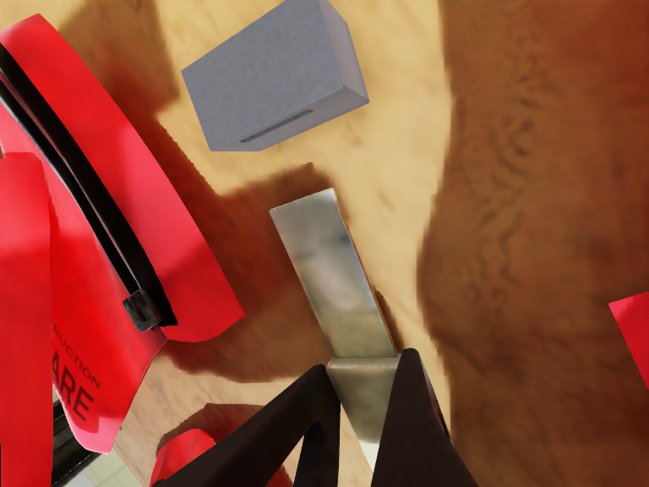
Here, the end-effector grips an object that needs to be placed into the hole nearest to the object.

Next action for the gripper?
Tilt the object's tail end 4° to the left and 5° nearer to the camera, pivoting on its leading end. Twist it 6° clockwise, as seen from its tail end. Shift the object 0.73 cm further from the camera. Then slide it straight in.

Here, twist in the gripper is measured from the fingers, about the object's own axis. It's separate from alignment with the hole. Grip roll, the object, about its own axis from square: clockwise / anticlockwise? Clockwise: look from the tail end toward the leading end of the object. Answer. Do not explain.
Anticlockwise

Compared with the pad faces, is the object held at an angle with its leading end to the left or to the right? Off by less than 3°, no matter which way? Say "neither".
neither

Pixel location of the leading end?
(298, 199)

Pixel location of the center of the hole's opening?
(275, 127)

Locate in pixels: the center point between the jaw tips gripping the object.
(370, 373)

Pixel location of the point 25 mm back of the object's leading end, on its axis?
(335, 286)

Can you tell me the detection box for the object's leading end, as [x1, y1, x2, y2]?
[268, 186, 332, 210]

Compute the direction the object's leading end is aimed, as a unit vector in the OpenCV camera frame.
[-0.37, -0.90, -0.23]

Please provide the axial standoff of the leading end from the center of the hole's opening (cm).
2.00

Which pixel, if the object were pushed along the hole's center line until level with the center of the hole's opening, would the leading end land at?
(272, 119)

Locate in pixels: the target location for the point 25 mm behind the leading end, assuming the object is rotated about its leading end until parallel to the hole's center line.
(329, 291)

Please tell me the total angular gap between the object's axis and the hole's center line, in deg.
7
